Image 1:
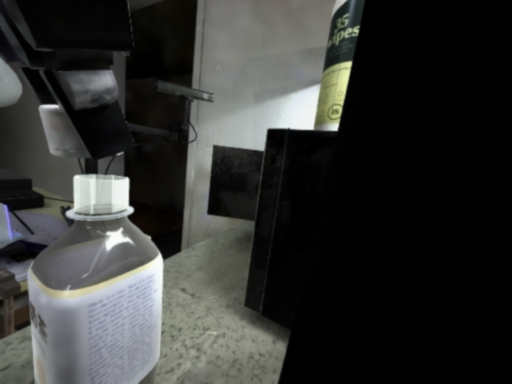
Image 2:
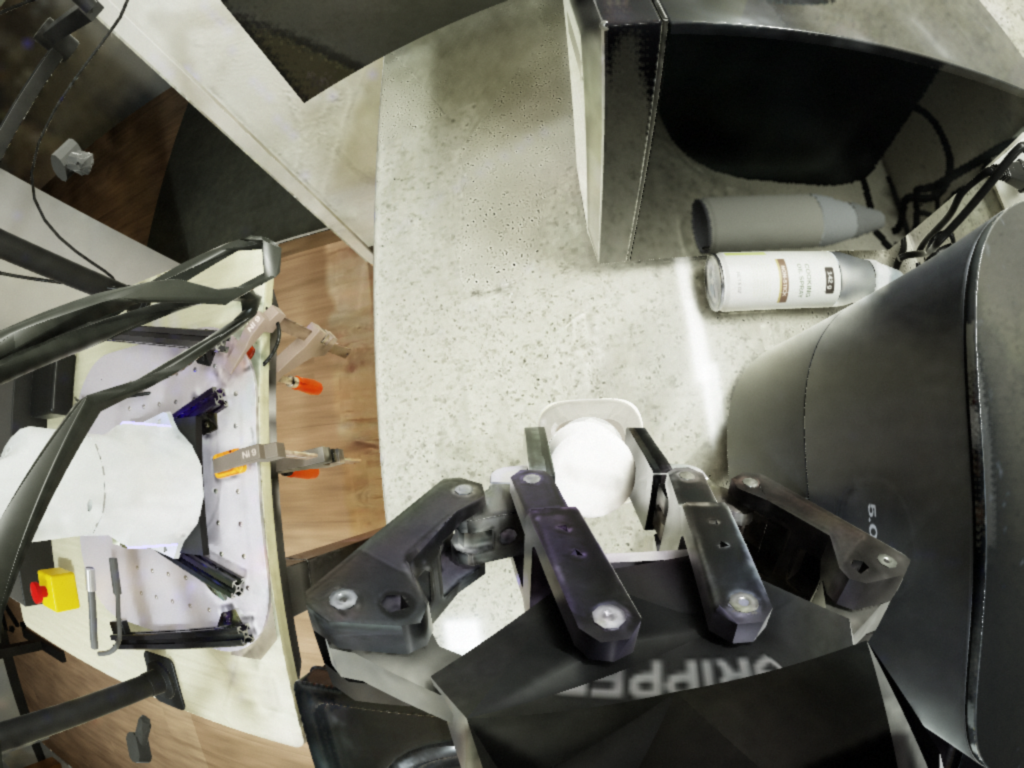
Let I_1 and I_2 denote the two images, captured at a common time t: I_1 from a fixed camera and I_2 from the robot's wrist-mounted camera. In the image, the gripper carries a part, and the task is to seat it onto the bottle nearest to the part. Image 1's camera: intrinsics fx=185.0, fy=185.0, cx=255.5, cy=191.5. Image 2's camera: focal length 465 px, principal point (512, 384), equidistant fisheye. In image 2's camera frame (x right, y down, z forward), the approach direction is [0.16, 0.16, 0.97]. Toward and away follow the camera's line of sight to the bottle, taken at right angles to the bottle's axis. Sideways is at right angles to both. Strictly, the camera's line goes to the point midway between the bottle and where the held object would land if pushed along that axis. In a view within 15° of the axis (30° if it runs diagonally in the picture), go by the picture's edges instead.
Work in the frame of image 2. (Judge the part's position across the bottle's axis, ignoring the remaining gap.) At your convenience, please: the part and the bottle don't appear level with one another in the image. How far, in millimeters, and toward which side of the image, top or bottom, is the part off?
Toward the bottom, 4.8 mm
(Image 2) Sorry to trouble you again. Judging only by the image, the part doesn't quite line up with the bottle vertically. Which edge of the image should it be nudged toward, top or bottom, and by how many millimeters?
Top, 4.8 mm
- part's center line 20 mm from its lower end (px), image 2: (591, 472)
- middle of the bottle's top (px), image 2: (591, 450)
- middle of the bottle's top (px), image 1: (103, 177)
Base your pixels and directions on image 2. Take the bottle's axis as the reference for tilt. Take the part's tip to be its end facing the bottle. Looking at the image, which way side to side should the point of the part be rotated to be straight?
Right
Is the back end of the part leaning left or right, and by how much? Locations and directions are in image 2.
Right, 8°
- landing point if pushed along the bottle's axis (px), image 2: (583, 462)
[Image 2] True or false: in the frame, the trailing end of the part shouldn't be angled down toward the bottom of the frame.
True
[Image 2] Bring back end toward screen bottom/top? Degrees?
Toward screen top, 10°
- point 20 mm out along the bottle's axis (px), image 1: (103, 142)
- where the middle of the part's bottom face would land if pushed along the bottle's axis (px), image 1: (90, 176)
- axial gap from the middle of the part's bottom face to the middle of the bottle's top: 14.0 mm
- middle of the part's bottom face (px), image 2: (583, 462)
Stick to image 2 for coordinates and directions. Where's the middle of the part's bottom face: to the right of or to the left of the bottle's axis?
left
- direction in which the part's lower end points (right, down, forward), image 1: [-0.16, 0.92, 0.37]
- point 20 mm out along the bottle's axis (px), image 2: (592, 449)
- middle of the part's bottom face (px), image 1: (90, 151)
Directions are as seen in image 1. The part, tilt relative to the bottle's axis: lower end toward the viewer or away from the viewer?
away
